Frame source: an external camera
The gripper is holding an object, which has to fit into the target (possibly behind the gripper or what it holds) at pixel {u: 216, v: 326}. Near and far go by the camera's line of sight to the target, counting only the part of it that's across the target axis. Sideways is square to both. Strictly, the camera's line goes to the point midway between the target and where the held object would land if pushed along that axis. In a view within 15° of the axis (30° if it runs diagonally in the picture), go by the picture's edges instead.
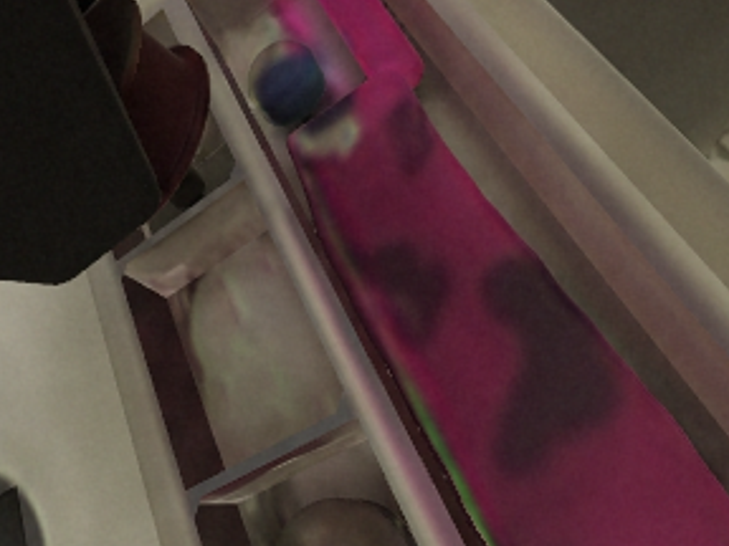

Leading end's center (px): (146,143)
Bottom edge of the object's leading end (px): (106,230)
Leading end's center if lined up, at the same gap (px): (71,243)
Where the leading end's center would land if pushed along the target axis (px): (269,261)
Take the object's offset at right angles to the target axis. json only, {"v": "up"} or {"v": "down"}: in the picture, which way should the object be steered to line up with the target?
{"v": "down"}
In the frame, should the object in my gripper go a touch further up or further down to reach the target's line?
down
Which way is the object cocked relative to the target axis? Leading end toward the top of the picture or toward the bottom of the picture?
Up
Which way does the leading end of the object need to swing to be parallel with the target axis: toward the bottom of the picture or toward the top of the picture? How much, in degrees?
Down, 10°
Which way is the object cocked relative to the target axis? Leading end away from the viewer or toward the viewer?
Toward
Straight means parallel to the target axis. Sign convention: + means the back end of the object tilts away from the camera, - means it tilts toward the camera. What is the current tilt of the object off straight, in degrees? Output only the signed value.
+13
